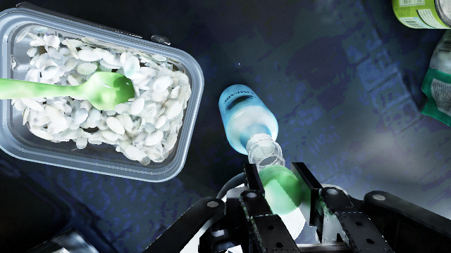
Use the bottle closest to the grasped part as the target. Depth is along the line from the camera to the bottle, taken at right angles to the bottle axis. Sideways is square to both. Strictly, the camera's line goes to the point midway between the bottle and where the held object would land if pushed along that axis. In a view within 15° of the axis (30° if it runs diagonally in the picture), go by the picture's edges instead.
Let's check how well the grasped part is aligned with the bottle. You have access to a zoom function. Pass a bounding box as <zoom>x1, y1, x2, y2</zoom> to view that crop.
<zoom>230, 120, 330, 220</zoom>
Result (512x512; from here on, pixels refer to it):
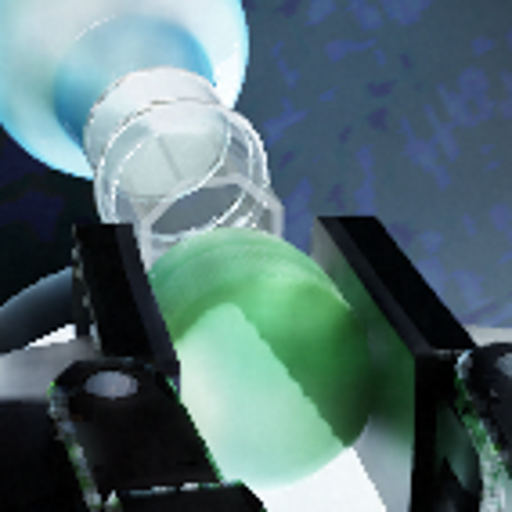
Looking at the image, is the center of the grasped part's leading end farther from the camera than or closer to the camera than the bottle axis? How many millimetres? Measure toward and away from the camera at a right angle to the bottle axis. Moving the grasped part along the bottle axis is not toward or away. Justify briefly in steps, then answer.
Leading end at (230, 325), bottle at (212, 241)
Gap along the axis ≈ 18.0 mm
Pushed straight on, it lands at (193, 250)
Its miss has a component of 0.9 px farther from the camera
Scale that way ≈ 6.37 px/mm
Offset = 0.9 / 6.37 = 0.1 mm
Answer: Farther, 0.1 mm
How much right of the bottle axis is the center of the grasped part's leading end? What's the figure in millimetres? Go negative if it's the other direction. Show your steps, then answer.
Leading end at (230, 325), bottle at (212, 241)
Gap along the axis ≈ 18.0 mm
Pushed straight on, it lands at (193, 250)
Its miss has a component of 20.9 px left
Scale that way ≈ 7.5 px/mm
Offset = 20.9 / 7.5 = 2.8 mm
Answer: -2.8
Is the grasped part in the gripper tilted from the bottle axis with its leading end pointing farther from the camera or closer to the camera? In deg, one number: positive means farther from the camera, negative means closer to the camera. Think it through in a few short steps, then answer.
If it were straight, the grasped part would be seen about 37° from end-on
It's seen about 24° from end-on
Its back end leans 37 - 24 = 13° closer to the camera, so its leading end points farther from the camera
Answer: 13
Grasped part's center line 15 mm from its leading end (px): (257, 375)
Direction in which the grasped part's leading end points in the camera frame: [-0.02, -0.15, 0.99]
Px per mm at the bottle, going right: 7.5
